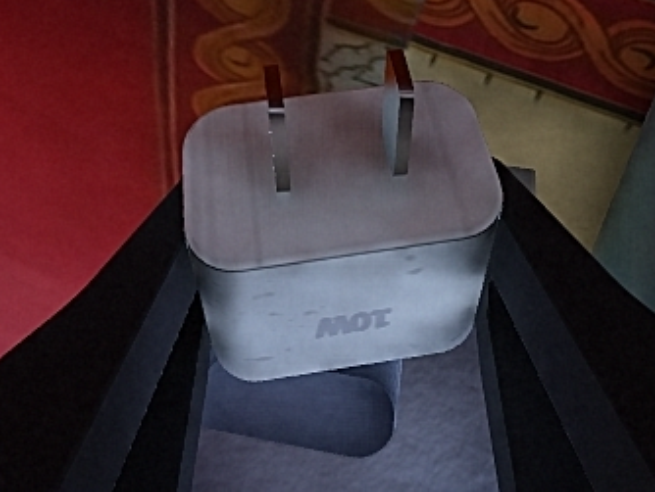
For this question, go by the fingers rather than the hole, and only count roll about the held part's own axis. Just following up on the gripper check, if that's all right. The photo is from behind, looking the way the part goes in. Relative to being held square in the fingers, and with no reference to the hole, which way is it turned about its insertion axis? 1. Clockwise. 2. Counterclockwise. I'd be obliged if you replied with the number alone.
2
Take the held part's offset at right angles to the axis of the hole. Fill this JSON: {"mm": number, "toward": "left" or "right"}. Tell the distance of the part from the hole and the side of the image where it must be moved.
{"mm": 8, "toward": "left"}
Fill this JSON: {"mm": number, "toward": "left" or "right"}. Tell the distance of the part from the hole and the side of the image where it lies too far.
{"mm": 8, "toward": "right"}
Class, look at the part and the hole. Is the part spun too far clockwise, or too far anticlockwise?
anticlockwise
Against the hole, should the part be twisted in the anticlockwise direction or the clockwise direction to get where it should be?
clockwise
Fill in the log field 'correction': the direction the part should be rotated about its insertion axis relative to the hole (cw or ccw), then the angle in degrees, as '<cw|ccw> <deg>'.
cw 18.2
